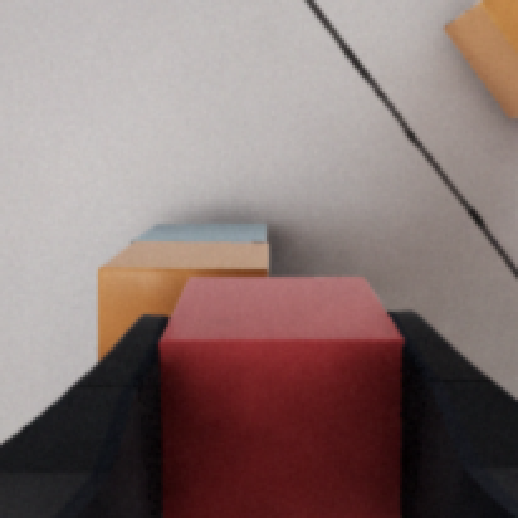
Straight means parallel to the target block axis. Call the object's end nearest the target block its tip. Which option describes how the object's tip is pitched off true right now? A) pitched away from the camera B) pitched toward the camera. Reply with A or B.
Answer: B
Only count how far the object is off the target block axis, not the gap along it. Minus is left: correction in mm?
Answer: -22 mm
